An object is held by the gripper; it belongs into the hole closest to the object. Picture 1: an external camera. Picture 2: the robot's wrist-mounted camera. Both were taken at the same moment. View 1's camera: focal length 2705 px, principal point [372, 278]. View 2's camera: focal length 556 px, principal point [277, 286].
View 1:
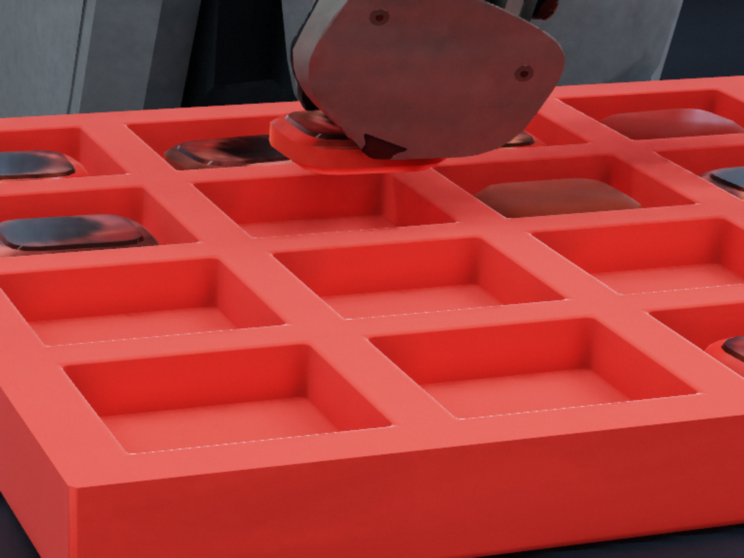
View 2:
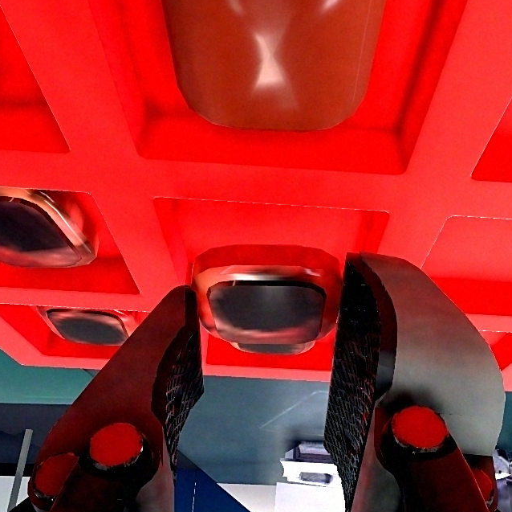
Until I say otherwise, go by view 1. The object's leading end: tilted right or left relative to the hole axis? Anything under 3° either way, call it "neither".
neither
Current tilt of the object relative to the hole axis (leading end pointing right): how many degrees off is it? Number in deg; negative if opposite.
-2
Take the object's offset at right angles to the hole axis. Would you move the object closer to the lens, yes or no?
Yes
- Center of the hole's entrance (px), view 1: [322, 201]
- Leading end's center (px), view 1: [356, 159]
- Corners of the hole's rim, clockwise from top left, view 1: [185, 182], [383, 169], [464, 221], [253, 237]
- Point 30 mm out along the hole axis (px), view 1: [325, 80]
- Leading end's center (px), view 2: [268, 281]
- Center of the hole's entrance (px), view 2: [271, 262]
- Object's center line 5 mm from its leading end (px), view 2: [267, 300]
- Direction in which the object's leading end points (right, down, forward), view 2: [0.01, -0.89, 0.46]
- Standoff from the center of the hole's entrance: 9.8 mm
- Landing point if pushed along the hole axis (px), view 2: [270, 244]
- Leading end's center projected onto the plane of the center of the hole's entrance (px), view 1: [355, 198]
